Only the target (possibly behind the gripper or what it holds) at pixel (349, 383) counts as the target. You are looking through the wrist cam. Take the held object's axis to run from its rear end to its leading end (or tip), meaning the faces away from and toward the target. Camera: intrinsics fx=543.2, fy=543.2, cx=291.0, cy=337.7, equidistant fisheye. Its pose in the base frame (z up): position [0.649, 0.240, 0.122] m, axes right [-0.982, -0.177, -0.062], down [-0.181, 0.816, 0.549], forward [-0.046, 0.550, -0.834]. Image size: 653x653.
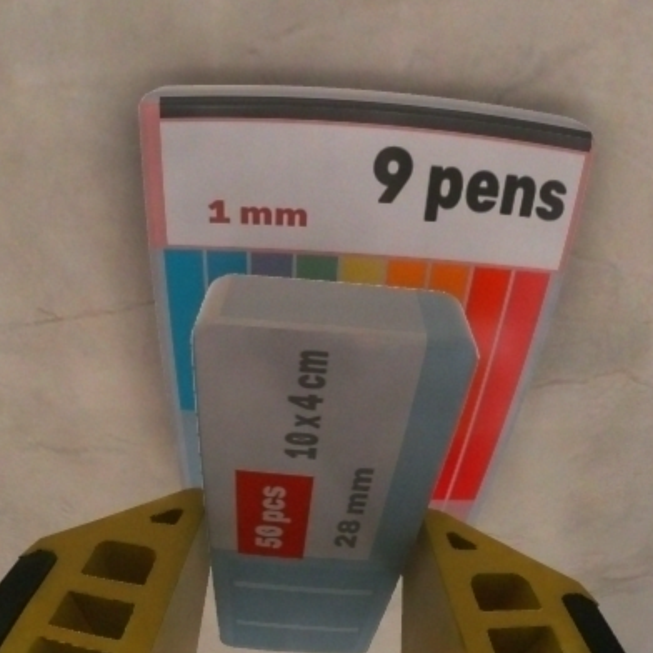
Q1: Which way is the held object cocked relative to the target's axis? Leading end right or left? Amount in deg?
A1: 0 degrees

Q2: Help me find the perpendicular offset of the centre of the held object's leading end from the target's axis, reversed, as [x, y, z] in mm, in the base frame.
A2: [-8.2, -2.2, 0.0]

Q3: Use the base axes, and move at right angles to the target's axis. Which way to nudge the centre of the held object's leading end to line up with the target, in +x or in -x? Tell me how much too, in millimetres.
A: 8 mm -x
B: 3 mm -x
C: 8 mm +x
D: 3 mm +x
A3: A

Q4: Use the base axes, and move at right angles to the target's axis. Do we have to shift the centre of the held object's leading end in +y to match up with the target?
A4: No

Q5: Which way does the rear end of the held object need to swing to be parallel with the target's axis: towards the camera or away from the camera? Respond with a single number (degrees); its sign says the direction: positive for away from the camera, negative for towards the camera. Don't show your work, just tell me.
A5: -1

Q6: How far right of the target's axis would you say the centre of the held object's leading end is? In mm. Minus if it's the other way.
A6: -8

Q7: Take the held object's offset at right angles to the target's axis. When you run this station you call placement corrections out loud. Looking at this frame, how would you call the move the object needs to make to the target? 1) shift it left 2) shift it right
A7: 2

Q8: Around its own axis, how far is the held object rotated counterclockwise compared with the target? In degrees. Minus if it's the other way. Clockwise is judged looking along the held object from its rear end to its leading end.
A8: -2

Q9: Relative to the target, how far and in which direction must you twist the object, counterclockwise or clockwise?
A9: Twist it 2° counterclockwise.

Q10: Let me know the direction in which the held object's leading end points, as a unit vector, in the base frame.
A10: [0.00, -0.02, -1.00]

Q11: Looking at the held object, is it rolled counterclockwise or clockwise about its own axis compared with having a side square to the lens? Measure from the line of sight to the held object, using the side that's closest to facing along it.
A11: Clockwise

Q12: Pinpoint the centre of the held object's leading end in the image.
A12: (311, 498)

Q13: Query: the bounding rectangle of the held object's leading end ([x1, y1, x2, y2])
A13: [208, 268, 466, 612]

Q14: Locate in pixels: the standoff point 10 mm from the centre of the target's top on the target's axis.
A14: (350, 409)

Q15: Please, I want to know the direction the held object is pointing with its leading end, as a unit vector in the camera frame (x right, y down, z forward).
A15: [0.06, -0.57, 0.82]

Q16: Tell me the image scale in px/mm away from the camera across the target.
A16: 3.1

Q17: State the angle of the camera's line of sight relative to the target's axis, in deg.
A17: 38 degrees

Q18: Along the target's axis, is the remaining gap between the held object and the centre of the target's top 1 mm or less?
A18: No

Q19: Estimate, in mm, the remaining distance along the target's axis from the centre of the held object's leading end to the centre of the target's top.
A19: 37 mm

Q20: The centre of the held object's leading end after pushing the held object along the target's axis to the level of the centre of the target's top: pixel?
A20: (316, 384)

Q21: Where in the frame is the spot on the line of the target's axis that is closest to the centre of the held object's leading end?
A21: (353, 497)

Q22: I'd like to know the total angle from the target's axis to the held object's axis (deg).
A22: 1 degree
